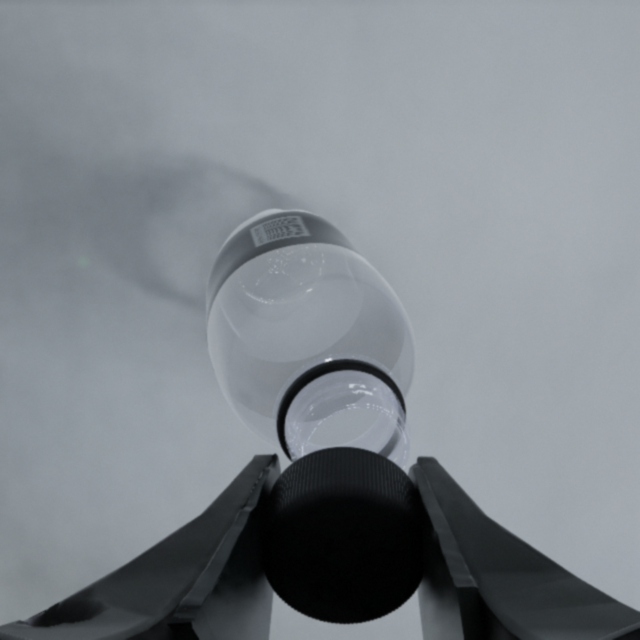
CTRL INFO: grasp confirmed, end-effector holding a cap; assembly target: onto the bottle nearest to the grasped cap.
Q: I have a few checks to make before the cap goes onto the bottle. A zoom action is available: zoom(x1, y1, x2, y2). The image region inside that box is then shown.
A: zoom(200, 340, 480, 620)
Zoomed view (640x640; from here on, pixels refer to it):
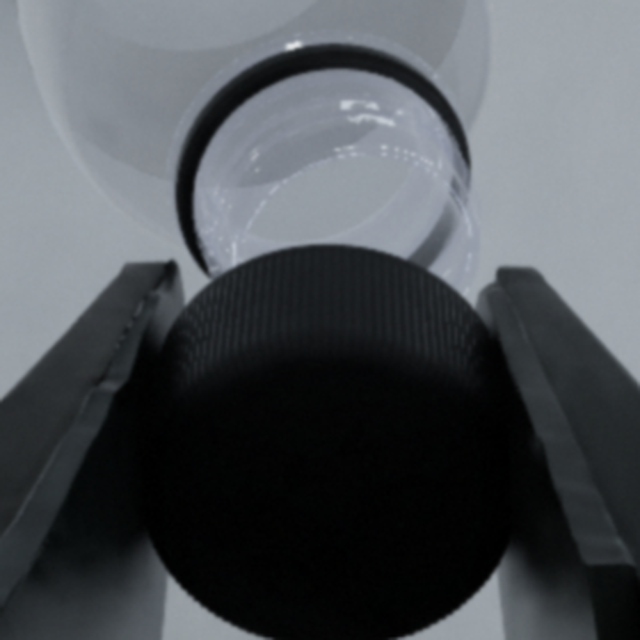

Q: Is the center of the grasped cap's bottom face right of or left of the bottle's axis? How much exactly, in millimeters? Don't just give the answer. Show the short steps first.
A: Leading end at (329, 396), bottle at (355, 261)
Gap along the axis ≈ 15.6 mm
Pushed straight on, it lands at (296, 296)
Its miss has a component of 67.5 px left
Scale that way ≈ 10.63 px/mm
Offset = 67.5 / 10.63 = 6.3 mm
Final answer: 6.3 mm left

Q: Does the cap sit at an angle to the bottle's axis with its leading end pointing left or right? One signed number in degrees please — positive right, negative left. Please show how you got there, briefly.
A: Leading end at (329, 396)
10 mm back along its center line: (328, 473)
If it were straight, that would be at (354, 472)
The difference has a component of 24.8 px left
At about 12.65 px/mm, that's 24.8 / 12.65 = 2.0 mm
Its back end leans asin(2.0 / 10) = 12° that way, so its leading end points right
Final answer: 12

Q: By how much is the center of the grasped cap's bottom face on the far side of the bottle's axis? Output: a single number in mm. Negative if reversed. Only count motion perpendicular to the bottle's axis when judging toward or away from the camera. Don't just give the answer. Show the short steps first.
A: Leading end at (329, 396), bottle at (355, 261)
Gap along the axis ≈ 15.6 mm
Pushed straight on, it lands at (296, 296)
Its miss has a component of 11.8 px farther from the camera
Scale that way ≈ 8.99 px/mm
Offset = 11.8 / 8.99 = 1.3 mm
Final answer: 1.3

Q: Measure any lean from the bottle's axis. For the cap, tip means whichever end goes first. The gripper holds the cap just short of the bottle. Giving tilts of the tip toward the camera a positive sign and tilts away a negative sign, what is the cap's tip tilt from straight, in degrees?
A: -4°

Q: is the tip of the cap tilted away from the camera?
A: yes

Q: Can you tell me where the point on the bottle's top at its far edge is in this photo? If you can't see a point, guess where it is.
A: (392, 363)

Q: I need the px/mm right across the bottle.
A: 10.6

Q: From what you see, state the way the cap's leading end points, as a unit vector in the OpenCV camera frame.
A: [0.04, -0.35, 0.94]

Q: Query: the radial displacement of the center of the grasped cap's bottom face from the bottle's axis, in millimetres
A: 6.5
